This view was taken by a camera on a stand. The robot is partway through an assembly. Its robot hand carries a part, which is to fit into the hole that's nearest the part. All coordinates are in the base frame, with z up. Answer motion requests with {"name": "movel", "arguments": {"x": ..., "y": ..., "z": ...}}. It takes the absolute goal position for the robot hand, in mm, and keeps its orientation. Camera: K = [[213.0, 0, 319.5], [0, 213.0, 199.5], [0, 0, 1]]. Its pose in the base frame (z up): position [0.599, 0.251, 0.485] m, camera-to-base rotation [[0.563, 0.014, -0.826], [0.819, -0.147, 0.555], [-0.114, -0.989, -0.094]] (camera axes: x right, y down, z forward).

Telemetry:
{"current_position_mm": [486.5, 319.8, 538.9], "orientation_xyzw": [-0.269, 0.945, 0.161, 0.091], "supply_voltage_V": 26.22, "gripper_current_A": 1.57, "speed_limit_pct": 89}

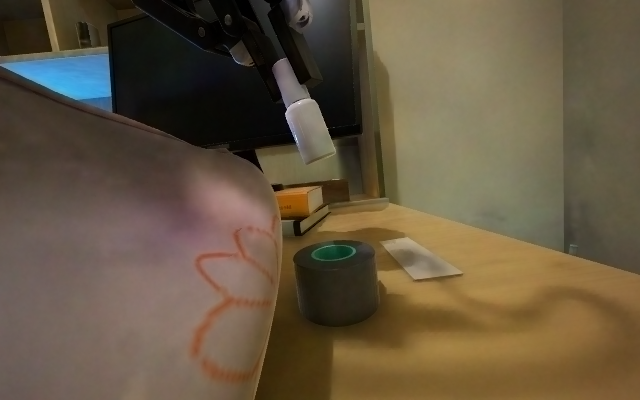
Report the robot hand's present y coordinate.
319.8
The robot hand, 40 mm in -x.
{"name": "movel", "arguments": {"x": 446.5, "y": 319.8, "z": 538.9}}
